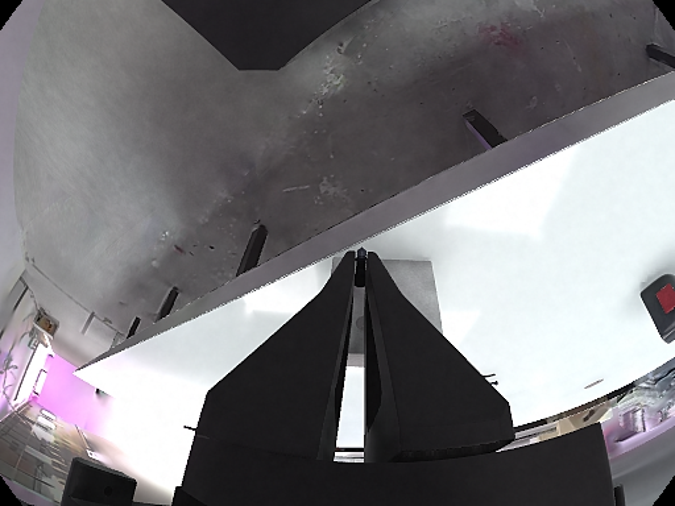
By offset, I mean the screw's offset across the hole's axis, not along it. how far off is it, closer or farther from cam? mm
farther, 2.7 mm
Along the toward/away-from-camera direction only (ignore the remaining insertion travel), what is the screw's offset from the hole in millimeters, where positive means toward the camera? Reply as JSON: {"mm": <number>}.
{"mm": -2.7}
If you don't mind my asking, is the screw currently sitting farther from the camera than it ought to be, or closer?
farther
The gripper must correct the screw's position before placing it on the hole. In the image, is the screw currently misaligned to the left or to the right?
To the left
